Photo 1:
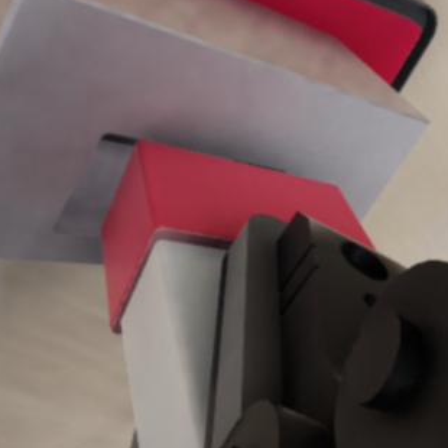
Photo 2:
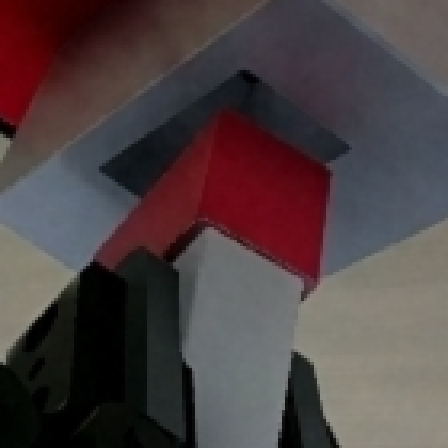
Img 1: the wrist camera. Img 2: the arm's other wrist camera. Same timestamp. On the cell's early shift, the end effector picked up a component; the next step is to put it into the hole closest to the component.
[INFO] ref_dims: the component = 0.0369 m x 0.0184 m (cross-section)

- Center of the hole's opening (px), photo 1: [180, 199]
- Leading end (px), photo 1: [225, 207]
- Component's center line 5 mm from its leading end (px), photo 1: [231, 226]
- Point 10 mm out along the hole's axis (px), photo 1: [203, 238]
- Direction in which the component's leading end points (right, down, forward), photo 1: [-0.32, -0.50, 0.81]
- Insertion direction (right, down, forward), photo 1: [-0.51, -0.56, 0.66]
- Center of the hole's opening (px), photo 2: [218, 159]
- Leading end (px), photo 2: [208, 215]
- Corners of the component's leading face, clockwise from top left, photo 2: [224, 104], [334, 170], [194, 313], [91, 256]
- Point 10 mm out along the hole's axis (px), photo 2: [198, 214]
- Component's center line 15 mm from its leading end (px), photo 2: [192, 290]
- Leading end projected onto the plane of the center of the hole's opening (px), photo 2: [219, 183]
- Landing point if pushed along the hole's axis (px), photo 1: [211, 186]

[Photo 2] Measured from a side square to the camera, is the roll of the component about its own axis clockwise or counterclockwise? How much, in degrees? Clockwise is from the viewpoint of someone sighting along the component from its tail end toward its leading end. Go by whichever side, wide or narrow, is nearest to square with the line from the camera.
24° clockwise

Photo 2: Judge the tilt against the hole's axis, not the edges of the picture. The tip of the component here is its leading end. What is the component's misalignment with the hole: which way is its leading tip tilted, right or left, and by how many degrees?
Left, 5 degrees

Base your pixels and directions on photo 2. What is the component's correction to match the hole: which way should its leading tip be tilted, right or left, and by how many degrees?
Right, 5 degrees

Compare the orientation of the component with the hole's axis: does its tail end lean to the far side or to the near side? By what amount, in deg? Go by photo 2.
13° to the near side

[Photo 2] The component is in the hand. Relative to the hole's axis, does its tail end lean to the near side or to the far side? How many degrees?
13° to the near side

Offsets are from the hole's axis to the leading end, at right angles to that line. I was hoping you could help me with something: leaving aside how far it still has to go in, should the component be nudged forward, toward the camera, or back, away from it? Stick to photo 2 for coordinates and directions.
forward

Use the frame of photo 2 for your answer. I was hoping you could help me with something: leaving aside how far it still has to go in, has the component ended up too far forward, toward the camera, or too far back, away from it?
back

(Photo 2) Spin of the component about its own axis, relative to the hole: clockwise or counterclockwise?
Counterclockwise

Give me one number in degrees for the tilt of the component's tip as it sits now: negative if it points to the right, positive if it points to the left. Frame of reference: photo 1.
-9°

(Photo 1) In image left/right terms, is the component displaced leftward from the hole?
No

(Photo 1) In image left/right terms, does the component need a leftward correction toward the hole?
Yes
